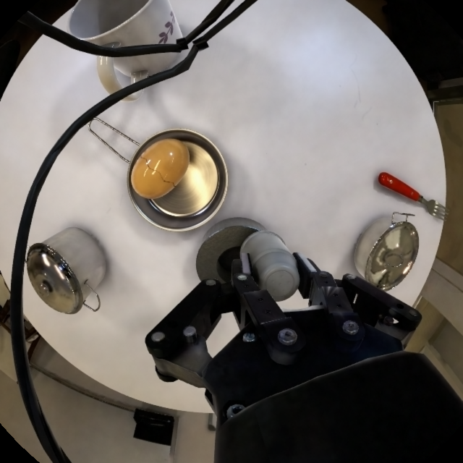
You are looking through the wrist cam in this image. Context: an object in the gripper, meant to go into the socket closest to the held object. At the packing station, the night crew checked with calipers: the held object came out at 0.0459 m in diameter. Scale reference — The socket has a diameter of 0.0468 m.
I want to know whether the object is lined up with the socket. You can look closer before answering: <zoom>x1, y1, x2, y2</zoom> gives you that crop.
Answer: <zoom>150, 180, 340, 370</zoom>
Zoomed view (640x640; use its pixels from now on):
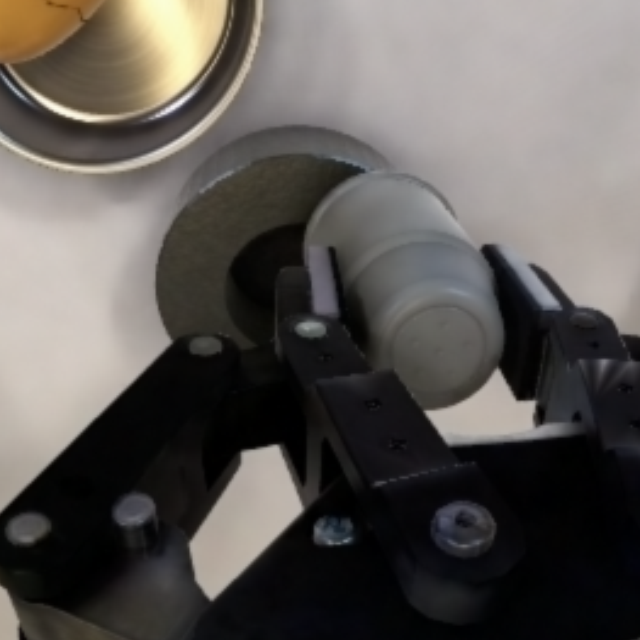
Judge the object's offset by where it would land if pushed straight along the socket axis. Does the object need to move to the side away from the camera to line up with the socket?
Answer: Yes
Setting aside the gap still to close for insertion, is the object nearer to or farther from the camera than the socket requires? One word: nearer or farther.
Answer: nearer
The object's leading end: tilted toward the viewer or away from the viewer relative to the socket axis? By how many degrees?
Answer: 9.3° away
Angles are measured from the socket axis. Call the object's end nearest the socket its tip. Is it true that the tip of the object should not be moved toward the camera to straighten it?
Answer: No
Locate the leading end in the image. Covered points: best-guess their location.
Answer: [382, 247]
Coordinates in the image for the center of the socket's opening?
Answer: [300, 292]
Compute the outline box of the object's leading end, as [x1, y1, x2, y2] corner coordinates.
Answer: [303, 169, 458, 320]
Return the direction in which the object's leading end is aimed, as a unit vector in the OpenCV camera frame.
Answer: [-0.01, -0.18, 0.98]
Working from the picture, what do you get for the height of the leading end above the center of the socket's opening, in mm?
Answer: 6.4
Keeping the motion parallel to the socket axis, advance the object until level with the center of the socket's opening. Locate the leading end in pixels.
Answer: [378, 237]
